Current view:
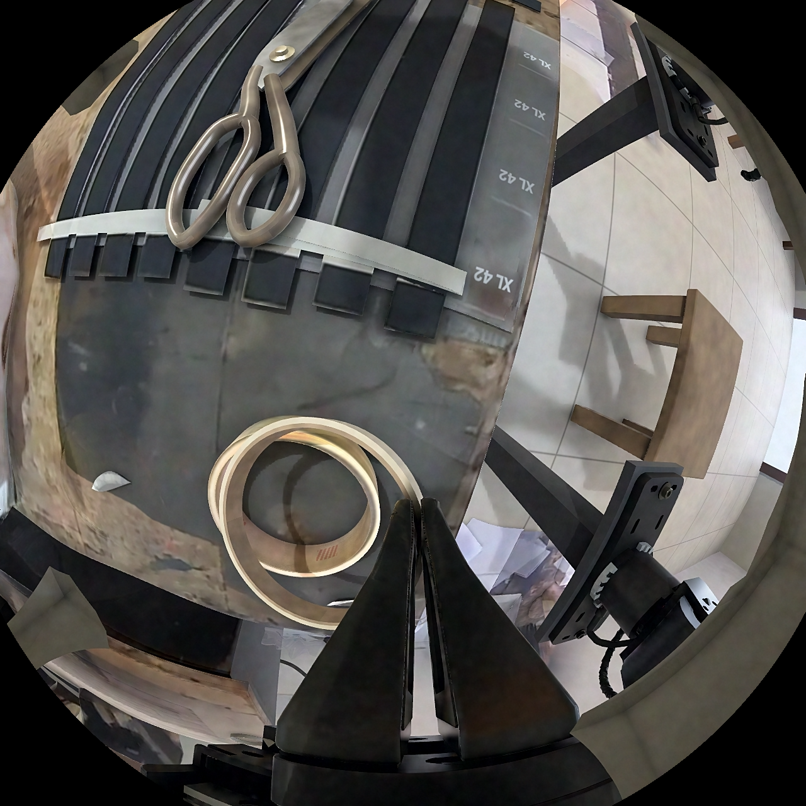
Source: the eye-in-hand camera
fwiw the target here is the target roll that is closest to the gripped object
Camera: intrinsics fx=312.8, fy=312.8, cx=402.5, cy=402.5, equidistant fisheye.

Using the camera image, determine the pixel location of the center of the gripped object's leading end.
(320, 525)

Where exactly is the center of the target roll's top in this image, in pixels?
(289, 516)

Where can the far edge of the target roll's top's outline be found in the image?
(277, 574)

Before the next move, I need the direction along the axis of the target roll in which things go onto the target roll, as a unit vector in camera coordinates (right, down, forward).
[-0.13, -0.25, 0.96]

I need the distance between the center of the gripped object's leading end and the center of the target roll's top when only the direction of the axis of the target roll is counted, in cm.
2.5

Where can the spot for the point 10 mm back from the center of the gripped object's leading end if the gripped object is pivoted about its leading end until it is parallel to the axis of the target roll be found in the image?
(317, 540)

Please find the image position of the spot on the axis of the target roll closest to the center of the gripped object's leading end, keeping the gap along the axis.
(279, 548)

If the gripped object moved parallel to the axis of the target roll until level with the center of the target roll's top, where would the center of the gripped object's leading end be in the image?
(325, 493)

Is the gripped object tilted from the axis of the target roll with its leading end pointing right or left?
Right

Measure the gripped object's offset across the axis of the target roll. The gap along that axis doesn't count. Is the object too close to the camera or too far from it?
Too close

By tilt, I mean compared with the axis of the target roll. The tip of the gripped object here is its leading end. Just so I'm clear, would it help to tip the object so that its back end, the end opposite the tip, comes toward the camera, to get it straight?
No

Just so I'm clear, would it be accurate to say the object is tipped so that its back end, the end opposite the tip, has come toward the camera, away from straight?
Yes
